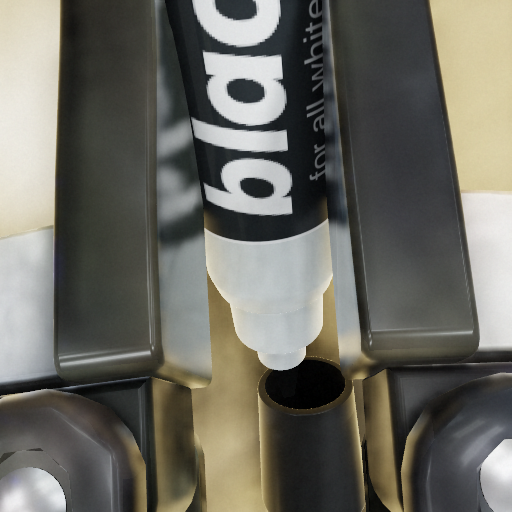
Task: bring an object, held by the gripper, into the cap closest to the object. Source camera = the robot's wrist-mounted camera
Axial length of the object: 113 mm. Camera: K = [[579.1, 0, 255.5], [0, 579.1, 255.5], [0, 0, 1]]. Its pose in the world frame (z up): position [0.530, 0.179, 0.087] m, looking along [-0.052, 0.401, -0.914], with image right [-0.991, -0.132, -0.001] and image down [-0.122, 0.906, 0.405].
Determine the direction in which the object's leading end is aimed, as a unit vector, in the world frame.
[-0.23, 0.95, -0.22]
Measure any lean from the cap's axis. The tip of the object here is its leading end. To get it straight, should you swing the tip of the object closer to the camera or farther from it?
closer
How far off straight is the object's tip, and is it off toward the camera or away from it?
13°, away from the camera
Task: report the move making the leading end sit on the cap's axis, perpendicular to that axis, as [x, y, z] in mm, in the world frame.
[-2.9, -0.7, -7.3]
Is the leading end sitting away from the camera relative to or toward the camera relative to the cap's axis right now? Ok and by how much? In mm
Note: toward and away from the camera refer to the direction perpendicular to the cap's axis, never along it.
7 mm toward
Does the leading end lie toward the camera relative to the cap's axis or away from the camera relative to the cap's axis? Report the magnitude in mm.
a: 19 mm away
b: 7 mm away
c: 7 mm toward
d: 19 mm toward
c
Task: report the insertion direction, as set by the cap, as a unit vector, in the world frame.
[-0.23, 0.97, 0.00]
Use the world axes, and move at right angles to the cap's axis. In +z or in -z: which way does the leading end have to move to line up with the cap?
-z
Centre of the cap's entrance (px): [304, 382]
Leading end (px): [286, 389]
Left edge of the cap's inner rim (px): [264, 385]
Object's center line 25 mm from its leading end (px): [272, 253]
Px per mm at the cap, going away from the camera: 3.8
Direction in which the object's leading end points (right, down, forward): [0.10, 0.80, 0.59]
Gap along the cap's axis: 5 mm
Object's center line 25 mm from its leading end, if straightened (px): [272, 232]
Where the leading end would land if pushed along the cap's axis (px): [289, 413]
